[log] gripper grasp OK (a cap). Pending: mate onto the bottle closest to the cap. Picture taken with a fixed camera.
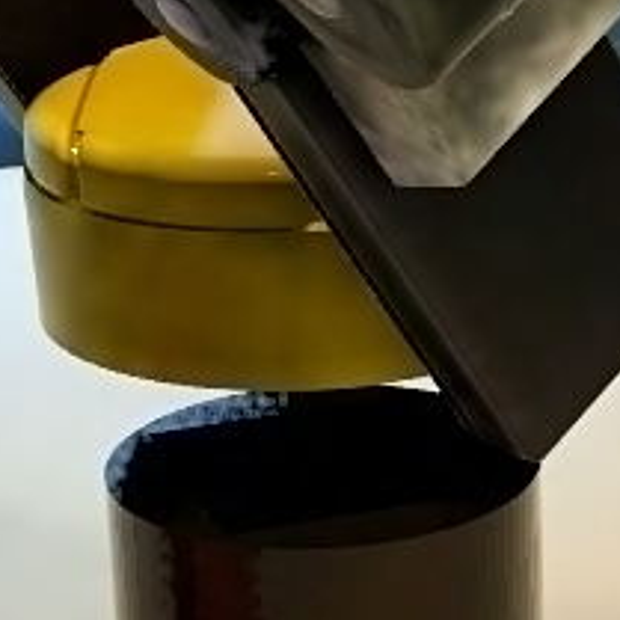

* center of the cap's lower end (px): (305, 294)
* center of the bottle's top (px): (322, 459)
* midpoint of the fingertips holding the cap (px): (410, 273)
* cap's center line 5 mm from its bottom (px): (302, 230)
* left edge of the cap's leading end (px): (39, 306)
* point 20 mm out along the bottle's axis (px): (309, 200)
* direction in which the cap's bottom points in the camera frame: [0.05, 0.96, 0.27]
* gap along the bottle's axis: 11.8 mm
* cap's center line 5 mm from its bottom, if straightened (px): (302, 229)
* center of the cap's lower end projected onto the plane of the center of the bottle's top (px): (312, 443)
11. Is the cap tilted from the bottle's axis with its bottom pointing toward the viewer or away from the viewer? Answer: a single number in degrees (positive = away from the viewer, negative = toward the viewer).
1
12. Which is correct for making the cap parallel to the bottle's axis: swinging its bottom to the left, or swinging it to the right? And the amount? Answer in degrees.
0°
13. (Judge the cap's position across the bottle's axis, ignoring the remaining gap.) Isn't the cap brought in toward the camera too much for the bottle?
No
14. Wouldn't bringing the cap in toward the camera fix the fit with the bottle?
Yes
